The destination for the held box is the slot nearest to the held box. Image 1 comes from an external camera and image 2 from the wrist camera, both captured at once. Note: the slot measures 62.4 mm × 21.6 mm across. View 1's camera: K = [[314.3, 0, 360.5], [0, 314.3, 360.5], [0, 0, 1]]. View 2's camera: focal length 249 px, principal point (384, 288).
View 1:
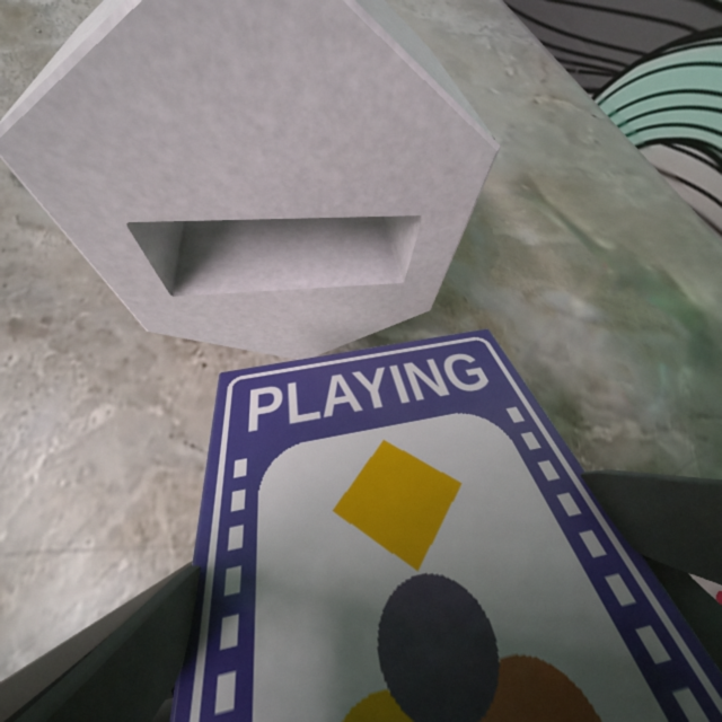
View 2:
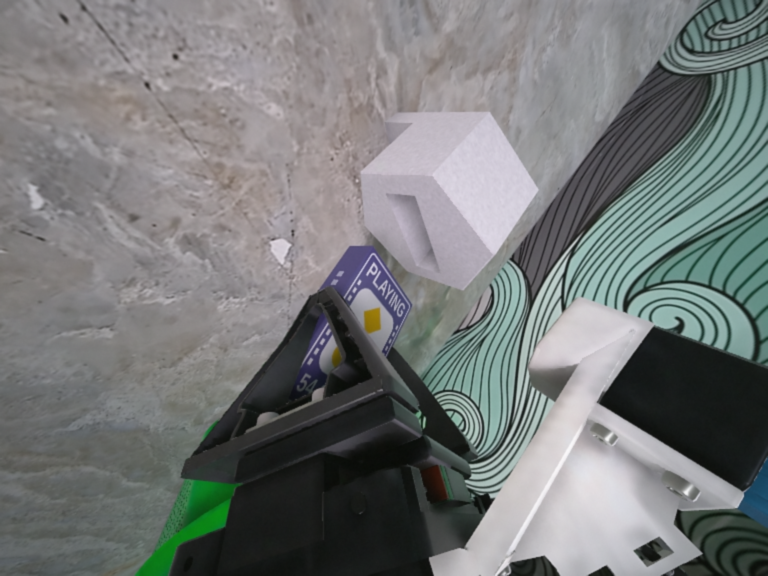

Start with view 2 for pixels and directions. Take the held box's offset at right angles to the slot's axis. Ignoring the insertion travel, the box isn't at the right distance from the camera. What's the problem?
It's too far from the camera.

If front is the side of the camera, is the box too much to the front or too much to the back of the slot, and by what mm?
Too much to the back, 19.0 mm.

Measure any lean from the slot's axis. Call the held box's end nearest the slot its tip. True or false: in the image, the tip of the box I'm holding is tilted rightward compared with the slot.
False

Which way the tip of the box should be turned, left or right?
It should be turned to the right.

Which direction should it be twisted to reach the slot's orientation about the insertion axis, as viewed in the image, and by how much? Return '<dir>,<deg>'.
clockwise,5

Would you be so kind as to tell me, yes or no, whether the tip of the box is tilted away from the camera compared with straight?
Yes
